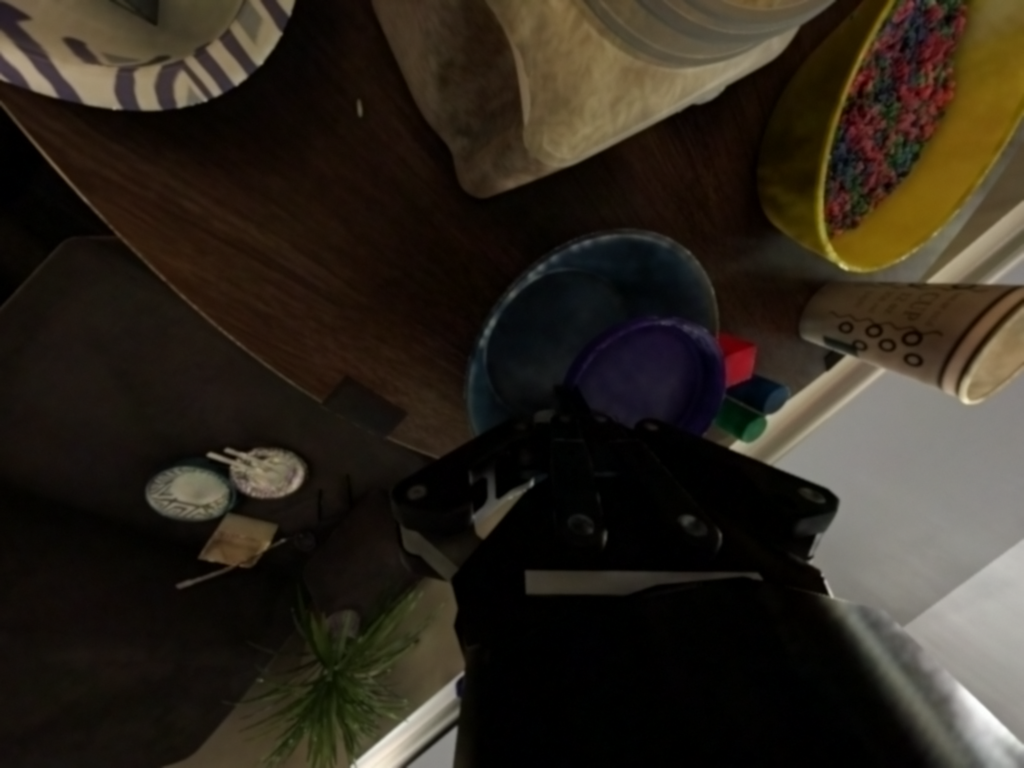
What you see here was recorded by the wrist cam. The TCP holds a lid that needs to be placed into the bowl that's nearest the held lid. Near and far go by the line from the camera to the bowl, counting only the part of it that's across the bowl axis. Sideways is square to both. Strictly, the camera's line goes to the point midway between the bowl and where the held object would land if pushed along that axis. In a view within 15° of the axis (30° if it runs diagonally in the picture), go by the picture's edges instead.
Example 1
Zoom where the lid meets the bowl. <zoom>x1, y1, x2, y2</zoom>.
<zoom>250, 40, 790, 580</zoom>
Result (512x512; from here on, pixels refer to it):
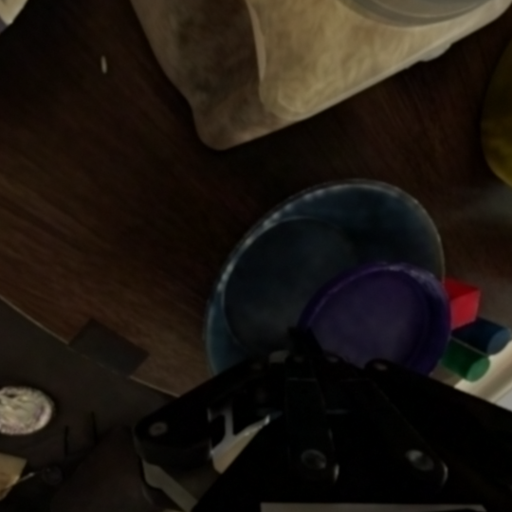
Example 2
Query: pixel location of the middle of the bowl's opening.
(332, 326)
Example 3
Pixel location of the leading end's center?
(362, 335)
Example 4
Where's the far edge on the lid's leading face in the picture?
(405, 368)
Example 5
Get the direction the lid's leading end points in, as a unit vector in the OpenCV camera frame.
[-0.18, -0.38, 0.91]
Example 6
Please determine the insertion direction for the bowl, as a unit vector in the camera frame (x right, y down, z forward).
[-0.30, -0.42, 0.85]
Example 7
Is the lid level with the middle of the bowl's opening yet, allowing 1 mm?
No
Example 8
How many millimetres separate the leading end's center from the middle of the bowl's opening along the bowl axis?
18.8 mm
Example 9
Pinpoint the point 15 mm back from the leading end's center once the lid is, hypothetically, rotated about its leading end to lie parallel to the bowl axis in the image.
(379, 347)
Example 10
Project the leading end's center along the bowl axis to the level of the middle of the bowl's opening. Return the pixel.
(344, 322)
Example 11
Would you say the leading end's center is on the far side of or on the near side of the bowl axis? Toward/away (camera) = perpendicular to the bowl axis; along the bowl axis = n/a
Far side
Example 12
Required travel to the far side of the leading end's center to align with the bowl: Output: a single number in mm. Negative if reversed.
-6.6
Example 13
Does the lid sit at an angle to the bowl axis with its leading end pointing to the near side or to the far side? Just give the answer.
Far side
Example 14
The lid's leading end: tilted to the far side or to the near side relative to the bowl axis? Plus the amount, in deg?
Far side, 8°
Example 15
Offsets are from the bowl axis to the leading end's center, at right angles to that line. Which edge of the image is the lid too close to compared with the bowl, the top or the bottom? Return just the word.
top
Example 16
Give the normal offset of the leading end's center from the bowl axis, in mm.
9.2 mm
